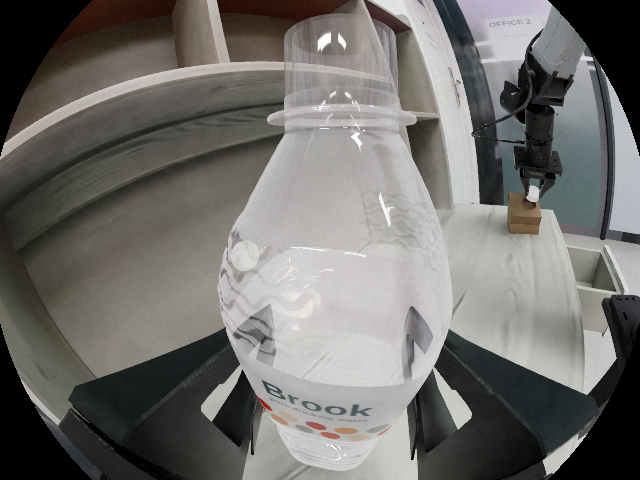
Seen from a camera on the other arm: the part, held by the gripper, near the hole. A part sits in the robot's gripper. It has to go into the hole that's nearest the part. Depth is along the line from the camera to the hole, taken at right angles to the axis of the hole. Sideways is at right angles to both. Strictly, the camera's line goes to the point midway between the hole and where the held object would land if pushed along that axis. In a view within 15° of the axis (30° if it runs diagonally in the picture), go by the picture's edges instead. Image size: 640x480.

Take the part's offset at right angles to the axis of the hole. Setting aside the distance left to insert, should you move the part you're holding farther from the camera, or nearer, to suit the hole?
Nearer
